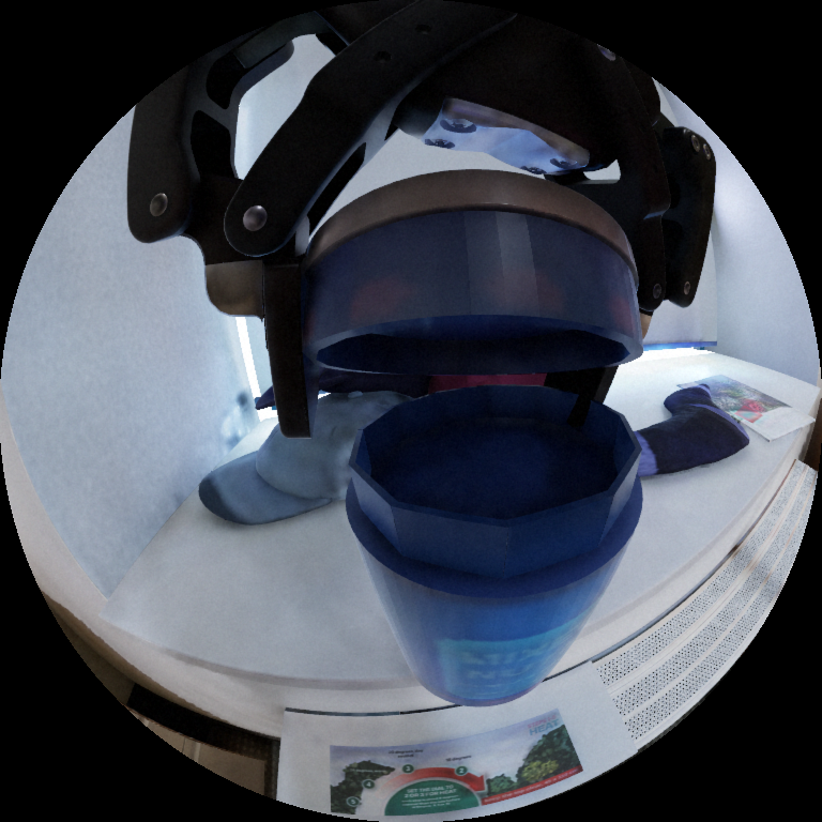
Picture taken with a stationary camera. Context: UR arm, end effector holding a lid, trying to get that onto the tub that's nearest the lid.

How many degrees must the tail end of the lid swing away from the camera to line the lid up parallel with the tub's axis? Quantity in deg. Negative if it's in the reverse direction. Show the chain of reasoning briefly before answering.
If it were straight, the lid would be seen about 79° from end-on
It's seen about 97° from end-on
Its tail end leans 97 - 79 = 18° further from the camera, so its bottom points nearer to the camera
Answer: -18
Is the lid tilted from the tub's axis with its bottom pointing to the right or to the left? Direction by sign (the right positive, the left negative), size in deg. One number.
-3
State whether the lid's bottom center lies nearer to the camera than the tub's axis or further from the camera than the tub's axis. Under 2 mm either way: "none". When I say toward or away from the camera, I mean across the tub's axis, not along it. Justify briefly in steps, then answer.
Bottom at (472, 362), tub at (495, 422)
Gap along the axis ≈ 13.6 mm
Pushed straight on, it lands at (477, 418)
Its miss has a component of 5.3 px further from the camera
Scale that way ≈ 1.64 px/mm
Offset = 5.3 / 1.64 = 3.2 mm
Answer: further
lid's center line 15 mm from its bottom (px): (470, 299)
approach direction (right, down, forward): [0.14, 0.93, 0.33]
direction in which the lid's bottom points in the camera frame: [0.01, 1.00, 0.04]
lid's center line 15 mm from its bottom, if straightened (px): (465, 295)
